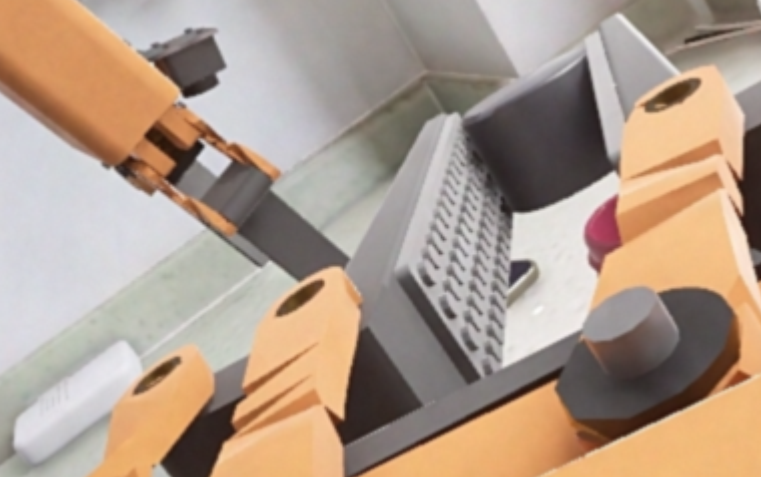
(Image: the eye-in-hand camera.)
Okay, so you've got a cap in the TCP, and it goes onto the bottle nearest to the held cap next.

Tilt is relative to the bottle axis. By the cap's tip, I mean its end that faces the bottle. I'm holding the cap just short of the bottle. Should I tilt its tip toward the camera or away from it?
Away from the camera.

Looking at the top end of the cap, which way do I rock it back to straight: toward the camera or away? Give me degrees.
Toward the camera, 11°

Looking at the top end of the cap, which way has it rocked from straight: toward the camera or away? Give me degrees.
Away from the camera, 11°

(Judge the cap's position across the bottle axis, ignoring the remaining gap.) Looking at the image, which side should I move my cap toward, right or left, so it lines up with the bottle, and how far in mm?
Right, 5.9 mm

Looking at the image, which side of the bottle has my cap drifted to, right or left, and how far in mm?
Left, 5.9 mm

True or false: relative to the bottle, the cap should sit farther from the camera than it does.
True
